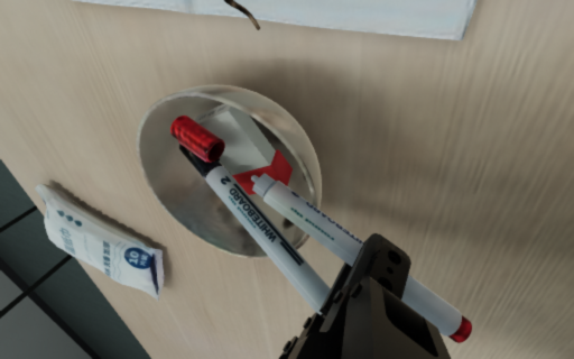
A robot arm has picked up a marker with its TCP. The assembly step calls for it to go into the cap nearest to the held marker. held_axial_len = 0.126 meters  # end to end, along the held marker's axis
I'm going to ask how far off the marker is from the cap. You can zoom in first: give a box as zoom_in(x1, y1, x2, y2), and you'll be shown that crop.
zoom_in(150, 100, 310, 260)
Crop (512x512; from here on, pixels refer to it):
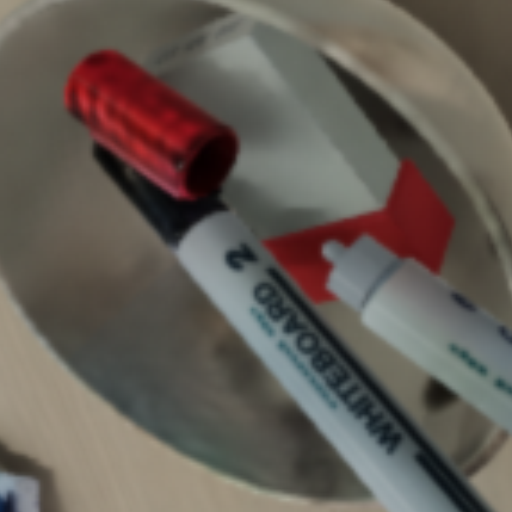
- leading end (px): [324, 244]
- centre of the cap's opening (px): [212, 164]
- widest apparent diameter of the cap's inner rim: 71 px
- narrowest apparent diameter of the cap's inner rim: 38 px
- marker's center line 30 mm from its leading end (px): [467, 350]
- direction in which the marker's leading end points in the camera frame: [-0.80, -0.58, 0.17]
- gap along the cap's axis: 26.7 mm
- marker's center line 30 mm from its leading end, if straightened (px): [467, 344]
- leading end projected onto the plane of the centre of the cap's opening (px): [209, 165]
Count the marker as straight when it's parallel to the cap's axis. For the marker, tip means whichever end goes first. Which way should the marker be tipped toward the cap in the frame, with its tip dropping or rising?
dropping
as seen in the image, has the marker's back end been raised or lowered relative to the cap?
it's been lowered.
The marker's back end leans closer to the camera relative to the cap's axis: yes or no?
no
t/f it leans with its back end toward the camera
false
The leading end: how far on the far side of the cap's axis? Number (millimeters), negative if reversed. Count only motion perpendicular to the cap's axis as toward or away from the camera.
-0.6
